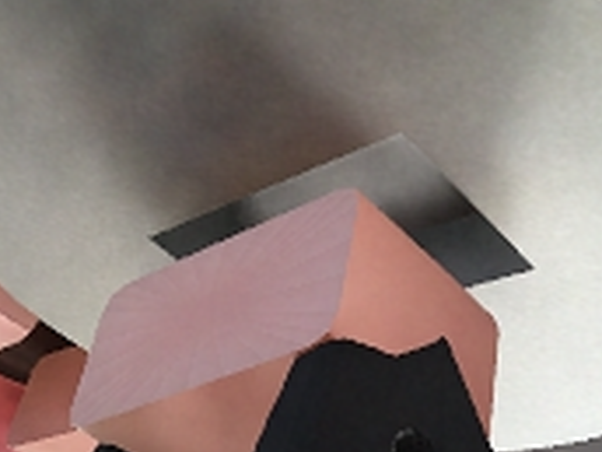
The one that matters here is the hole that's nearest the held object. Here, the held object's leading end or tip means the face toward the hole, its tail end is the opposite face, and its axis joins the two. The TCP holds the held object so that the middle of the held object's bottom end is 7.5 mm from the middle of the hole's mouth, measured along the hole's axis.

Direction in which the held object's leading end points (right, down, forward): [0.13, -0.81, 0.58]
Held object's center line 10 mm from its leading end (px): (282, 372)
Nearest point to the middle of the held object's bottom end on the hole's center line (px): (321, 303)
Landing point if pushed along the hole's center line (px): (311, 245)
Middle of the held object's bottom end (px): (297, 297)

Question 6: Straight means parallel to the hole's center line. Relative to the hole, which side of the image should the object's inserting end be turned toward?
Right

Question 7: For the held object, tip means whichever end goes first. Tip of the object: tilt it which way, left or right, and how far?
2° to the right
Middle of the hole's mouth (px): (334, 250)
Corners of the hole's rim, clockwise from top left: (142, 234), (403, 132), (536, 269), (281, 341)

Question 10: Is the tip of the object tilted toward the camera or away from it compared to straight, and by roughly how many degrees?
Away from the camera, 2°

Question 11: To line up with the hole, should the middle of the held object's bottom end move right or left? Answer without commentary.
Right

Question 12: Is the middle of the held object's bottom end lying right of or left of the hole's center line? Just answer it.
Left
